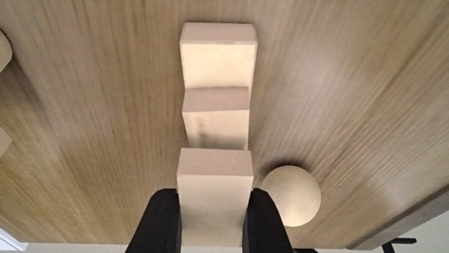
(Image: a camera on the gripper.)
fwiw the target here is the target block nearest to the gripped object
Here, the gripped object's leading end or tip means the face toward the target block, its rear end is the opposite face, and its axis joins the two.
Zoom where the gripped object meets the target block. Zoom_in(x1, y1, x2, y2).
zoom_in(130, 33, 350, 253)
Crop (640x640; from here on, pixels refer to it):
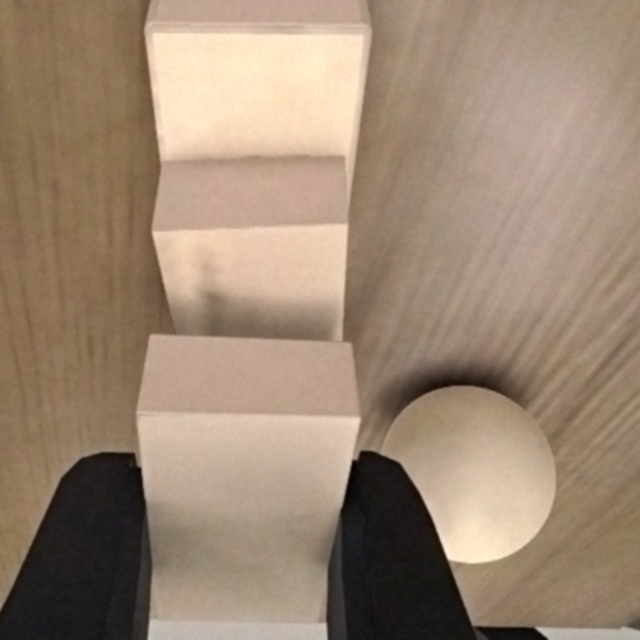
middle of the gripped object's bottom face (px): [244, 460]
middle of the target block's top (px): [260, 349]
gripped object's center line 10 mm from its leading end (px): [243, 512]
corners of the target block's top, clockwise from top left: [147, 229], [350, 221], [339, 432], [197, 437]
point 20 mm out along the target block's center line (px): [260, 457]
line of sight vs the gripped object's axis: 55°
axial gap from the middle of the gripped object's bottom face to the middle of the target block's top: 13.9 mm
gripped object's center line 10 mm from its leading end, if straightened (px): [244, 517]

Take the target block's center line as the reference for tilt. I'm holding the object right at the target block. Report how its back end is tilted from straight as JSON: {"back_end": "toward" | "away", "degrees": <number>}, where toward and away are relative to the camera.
{"back_end": "toward", "degrees": 8}

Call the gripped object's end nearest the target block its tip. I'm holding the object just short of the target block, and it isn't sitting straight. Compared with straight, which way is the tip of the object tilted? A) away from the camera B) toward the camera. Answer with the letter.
A

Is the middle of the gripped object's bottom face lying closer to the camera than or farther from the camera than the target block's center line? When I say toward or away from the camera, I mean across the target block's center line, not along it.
farther

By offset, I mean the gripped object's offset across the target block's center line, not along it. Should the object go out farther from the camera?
No

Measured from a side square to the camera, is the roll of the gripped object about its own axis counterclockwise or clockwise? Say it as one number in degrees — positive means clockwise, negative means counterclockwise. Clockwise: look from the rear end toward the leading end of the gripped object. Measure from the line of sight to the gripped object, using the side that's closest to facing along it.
1

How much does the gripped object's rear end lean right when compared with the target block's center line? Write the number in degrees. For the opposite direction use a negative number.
0

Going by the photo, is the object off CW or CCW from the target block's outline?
It's off 6° CW.

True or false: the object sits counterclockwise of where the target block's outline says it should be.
False.
